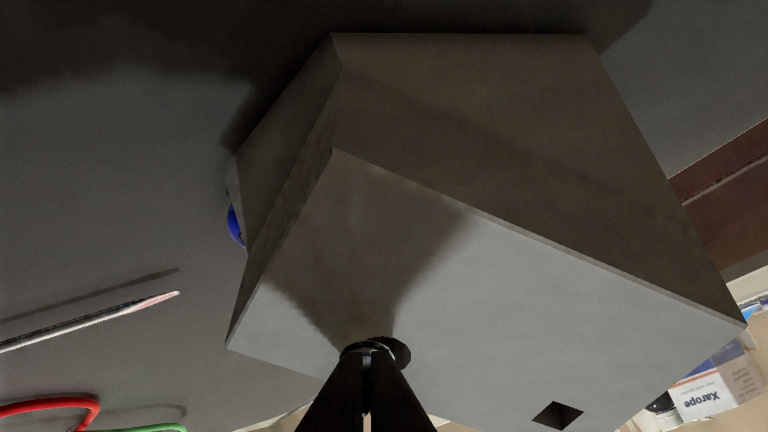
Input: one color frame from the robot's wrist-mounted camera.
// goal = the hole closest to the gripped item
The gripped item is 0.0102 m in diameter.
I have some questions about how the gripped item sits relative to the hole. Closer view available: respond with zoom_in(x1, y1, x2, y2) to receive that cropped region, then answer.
zoom_in(280, 252, 460, 432)
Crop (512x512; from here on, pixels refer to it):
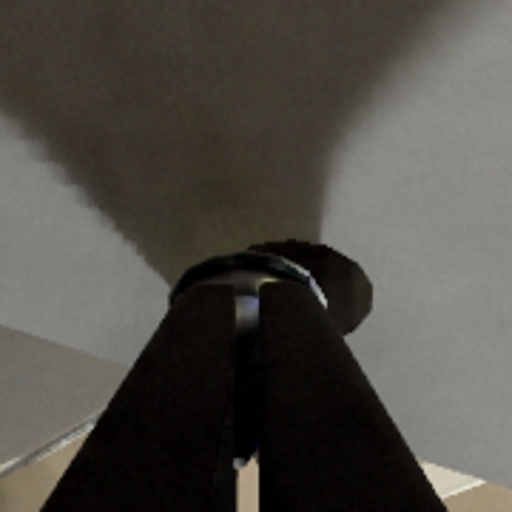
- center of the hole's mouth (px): (290, 295)
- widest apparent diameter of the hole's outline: 166 px
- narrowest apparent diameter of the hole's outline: 107 px
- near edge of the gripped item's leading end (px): (249, 237)
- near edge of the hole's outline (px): (292, 239)
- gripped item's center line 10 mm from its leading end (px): (241, 422)
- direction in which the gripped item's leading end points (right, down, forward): [0.02, -0.62, 0.78]
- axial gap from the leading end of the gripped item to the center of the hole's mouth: 2.4 mm
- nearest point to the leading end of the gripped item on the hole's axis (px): (289, 325)
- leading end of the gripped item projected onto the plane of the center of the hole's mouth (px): (249, 261)
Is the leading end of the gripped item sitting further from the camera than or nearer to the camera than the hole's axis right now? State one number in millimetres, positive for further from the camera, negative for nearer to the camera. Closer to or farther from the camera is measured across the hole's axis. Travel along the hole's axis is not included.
-3.3
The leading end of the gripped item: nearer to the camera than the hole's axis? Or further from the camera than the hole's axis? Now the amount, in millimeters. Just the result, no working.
3.3 mm nearer
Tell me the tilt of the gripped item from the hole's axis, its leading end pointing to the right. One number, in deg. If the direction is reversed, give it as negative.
0.0
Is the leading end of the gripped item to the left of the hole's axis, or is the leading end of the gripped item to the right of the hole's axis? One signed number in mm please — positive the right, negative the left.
-2.7
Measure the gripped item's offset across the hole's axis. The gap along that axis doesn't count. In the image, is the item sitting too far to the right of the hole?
No
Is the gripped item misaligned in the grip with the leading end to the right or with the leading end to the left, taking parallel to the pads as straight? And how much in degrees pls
2.2 deg right
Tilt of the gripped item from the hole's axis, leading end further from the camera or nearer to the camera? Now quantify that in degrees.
0.1 deg further
